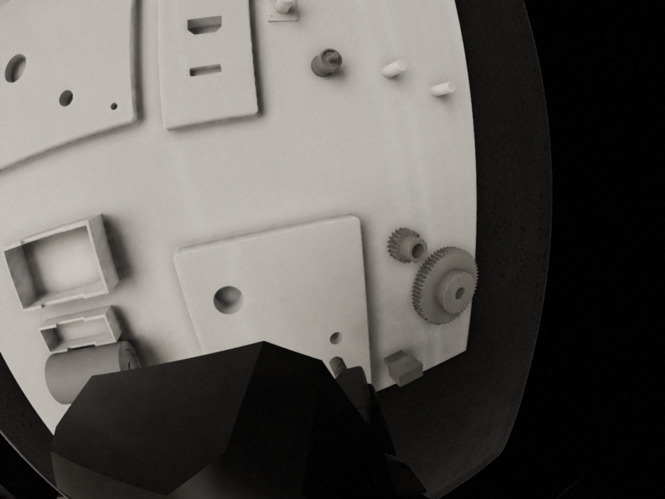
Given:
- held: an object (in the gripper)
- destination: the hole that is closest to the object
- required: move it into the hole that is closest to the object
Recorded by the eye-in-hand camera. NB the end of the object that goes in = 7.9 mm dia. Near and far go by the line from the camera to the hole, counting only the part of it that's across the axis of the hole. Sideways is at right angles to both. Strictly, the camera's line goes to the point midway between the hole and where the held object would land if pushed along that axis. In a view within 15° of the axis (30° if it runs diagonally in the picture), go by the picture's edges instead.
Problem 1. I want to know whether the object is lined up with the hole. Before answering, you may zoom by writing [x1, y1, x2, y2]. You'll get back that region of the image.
[270, 290, 370, 390]
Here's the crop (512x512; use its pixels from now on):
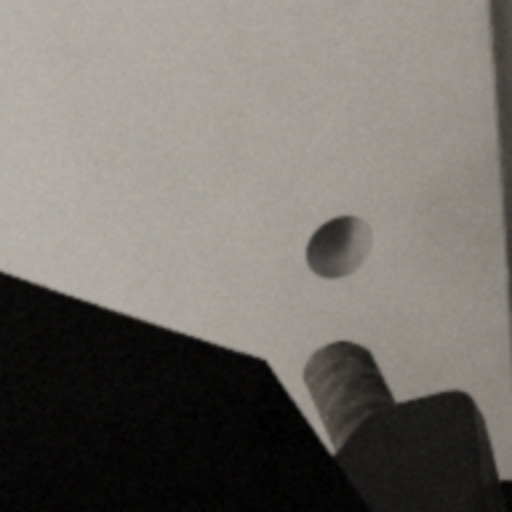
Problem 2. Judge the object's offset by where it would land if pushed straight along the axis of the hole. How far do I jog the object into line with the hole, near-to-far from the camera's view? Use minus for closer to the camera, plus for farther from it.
+6.3 mm
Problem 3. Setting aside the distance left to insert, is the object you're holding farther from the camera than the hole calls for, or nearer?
Nearer
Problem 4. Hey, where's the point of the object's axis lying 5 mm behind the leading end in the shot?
(351, 395)
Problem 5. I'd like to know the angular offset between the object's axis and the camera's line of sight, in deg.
42 deg
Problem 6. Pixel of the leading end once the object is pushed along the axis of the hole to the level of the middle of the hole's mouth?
(262, 253)
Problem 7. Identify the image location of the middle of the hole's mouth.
(341, 248)
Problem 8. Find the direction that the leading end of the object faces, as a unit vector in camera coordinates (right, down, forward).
[-0.27, -0.29, 0.92]
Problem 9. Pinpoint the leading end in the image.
(338, 367)
